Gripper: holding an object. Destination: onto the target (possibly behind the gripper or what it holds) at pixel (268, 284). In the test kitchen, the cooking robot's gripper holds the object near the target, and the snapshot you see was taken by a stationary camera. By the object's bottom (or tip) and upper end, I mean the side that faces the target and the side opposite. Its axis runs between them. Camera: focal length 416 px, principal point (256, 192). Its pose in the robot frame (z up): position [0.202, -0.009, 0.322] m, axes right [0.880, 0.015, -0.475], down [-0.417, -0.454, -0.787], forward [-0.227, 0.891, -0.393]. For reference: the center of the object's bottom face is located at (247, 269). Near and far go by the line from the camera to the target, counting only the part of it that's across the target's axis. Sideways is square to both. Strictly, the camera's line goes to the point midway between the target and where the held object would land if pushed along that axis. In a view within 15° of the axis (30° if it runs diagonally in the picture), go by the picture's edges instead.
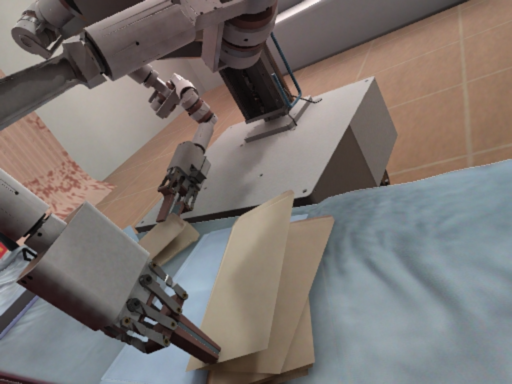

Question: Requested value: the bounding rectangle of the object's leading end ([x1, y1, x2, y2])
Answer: [187, 189, 295, 369]
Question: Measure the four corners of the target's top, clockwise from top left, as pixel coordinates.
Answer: (262, 232), (330, 219), (278, 366), (192, 364)
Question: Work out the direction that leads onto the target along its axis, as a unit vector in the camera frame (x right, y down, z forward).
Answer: [0.47, 0.79, 0.39]
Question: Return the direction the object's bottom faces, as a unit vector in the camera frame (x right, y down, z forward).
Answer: [0.65, 0.65, 0.39]
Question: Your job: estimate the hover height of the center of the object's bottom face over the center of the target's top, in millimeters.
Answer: 26.3
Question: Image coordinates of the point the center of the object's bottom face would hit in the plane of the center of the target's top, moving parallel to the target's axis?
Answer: (257, 284)
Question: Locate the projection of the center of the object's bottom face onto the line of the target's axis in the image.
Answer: (258, 269)
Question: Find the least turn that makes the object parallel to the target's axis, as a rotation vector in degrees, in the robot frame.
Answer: [-4, 12, 0]
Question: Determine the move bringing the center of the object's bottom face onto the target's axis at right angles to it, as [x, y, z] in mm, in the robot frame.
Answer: [15.3, -9.4, 0.0]
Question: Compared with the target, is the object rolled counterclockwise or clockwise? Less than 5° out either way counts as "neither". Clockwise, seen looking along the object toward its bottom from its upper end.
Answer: counterclockwise
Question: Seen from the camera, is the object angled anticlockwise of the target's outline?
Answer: Yes
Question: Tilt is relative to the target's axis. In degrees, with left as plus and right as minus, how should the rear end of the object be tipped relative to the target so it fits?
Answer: -13°
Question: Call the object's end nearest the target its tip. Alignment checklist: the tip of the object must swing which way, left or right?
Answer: left
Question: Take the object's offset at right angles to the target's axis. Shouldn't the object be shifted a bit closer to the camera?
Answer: Yes
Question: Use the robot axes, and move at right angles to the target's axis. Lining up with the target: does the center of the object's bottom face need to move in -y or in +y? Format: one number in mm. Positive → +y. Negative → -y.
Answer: -9.4
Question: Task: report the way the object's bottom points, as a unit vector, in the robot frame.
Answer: [0.21, 0.06, -0.98]
